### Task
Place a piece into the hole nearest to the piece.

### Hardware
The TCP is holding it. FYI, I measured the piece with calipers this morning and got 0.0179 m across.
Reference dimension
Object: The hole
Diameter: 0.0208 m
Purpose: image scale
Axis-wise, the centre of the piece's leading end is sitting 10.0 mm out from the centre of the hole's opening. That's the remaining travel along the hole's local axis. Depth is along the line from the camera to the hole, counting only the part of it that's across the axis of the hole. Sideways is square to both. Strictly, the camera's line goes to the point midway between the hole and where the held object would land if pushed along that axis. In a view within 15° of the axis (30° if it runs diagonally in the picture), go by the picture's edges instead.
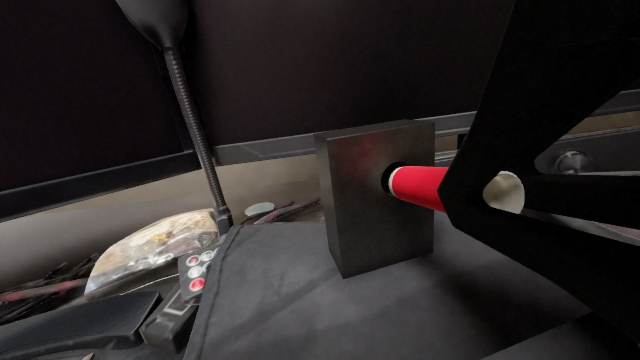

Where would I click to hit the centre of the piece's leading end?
(402, 182)
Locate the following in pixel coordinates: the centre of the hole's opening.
(397, 179)
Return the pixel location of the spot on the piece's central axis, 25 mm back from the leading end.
(433, 187)
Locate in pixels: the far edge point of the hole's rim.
(411, 185)
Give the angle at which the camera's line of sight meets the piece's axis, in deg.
30
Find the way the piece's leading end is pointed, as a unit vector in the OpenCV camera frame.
[-0.19, -0.08, 0.98]
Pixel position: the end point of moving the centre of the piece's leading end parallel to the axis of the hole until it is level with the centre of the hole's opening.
(393, 177)
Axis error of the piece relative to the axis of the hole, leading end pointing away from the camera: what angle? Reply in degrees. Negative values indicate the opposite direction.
7
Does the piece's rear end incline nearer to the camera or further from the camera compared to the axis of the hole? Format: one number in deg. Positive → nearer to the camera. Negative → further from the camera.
7
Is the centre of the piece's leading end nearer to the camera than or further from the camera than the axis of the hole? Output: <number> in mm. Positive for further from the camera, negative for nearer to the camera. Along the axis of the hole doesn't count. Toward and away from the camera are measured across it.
-3.1
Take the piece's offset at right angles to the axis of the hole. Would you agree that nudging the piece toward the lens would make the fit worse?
Yes
